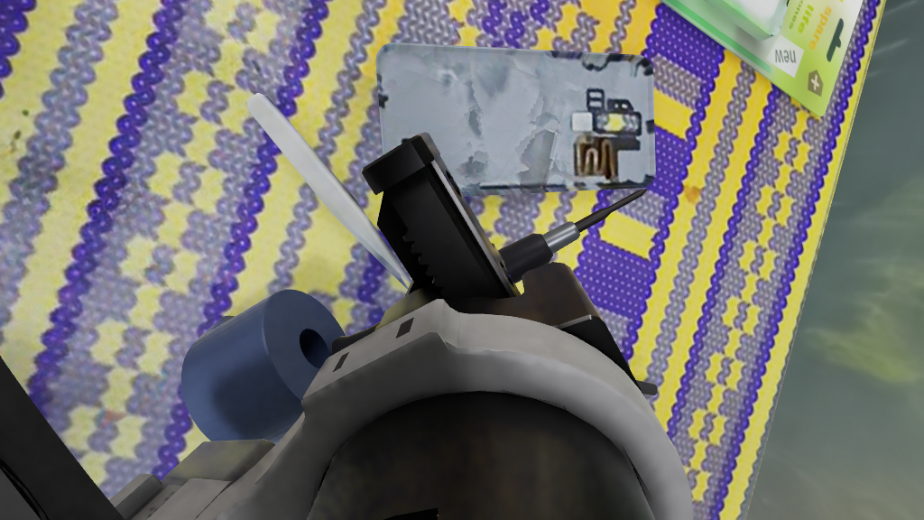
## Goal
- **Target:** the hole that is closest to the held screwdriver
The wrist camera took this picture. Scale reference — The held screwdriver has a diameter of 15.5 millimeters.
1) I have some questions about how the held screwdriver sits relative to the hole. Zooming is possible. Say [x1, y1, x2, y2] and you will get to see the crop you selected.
[280, 290, 390, 400]
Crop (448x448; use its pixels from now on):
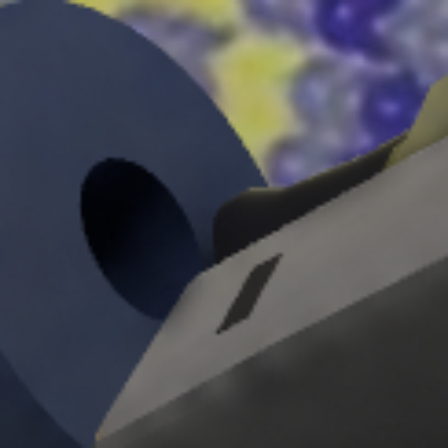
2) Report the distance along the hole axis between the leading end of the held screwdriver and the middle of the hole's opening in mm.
3.0 mm
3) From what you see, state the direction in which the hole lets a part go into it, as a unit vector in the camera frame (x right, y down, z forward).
[-0.86, 0.47, 0.21]
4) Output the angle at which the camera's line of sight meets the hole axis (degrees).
58°
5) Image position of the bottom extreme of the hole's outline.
(184, 317)
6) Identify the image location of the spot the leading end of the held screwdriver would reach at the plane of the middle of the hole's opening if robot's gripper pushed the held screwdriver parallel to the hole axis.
(234, 287)
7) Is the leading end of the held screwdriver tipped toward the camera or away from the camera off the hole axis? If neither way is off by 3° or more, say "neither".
neither
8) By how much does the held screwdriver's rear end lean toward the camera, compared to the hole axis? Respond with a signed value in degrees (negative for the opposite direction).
-2
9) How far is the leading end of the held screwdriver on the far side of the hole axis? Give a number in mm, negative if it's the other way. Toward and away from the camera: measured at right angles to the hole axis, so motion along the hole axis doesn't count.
+9.9
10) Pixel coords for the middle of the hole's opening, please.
(143, 238)
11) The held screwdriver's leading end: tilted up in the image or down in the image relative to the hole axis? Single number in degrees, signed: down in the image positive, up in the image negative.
+1
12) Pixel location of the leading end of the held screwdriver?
(259, 274)
